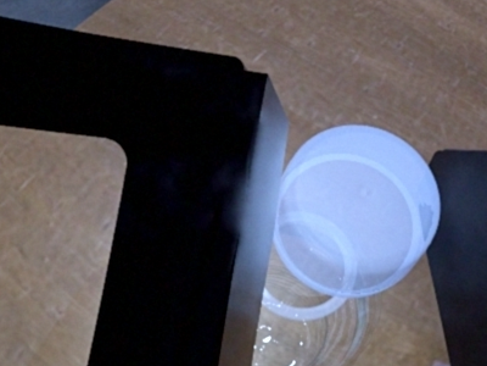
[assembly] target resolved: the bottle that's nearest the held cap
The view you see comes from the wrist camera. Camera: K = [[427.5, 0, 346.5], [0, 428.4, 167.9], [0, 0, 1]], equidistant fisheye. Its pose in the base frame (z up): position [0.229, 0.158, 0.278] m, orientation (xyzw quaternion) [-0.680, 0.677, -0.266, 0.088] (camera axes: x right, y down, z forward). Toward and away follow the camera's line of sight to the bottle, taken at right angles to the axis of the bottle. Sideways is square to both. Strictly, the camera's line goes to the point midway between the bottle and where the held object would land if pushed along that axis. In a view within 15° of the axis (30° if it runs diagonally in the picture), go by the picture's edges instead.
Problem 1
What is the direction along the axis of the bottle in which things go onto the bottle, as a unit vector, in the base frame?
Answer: [0.00, 0.00, -1.00]
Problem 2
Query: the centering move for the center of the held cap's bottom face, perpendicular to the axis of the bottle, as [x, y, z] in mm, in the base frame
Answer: [2.4, 3.1, 0.0]
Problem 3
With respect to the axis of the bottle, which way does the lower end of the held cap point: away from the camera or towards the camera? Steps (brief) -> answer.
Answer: Lower end at (347, 221)
10 mm back along its center line: (360, 202)
If it were straight, that would be at (362, 198)
The difference has a component of 3.8 px towards the camera
At about 5.4 px/mm, that's 3.8 / 5.4 = 0.7 mm
Its back end leans asin(0.7 / 10) = 4° that way, so its lower end points away from the camera
Final answer: away
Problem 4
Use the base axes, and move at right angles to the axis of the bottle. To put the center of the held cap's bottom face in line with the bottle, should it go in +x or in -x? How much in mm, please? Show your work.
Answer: Move right ≈ -3.9 mm, along [-0.51, -0.86, 0.00]
Move away from the camera ≈ 0.5 mm, along [0.86, -0.51, 0.00]
x: -3.9 × -0.51 + 0.5 × 0.86 = 2.4 mm
Final answer: 2.4 mm +x
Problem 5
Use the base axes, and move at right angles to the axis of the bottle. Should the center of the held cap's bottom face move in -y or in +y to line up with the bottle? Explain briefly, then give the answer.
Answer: Move right ≈ -3.9 mm, along [-0.51, -0.86, 0.00]
Move away from the camera ≈ 0.5 mm, along [0.86, -0.51, 0.00]
y: -3.9 × -0.86 + 0.5 × -0.51 = 3.1 mm
Final answer: +y
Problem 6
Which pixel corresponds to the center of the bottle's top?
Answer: (302, 263)
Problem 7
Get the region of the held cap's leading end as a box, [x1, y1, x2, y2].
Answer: [270, 153, 419, 297]
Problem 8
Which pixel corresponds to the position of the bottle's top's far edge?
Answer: (329, 218)
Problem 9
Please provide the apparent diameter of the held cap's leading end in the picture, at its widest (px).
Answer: 153
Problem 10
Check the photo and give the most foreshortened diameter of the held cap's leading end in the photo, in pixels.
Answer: 141
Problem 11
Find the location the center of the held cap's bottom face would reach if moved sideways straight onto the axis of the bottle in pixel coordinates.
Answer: (330, 209)
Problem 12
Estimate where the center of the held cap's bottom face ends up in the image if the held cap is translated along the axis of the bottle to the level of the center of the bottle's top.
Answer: (314, 272)
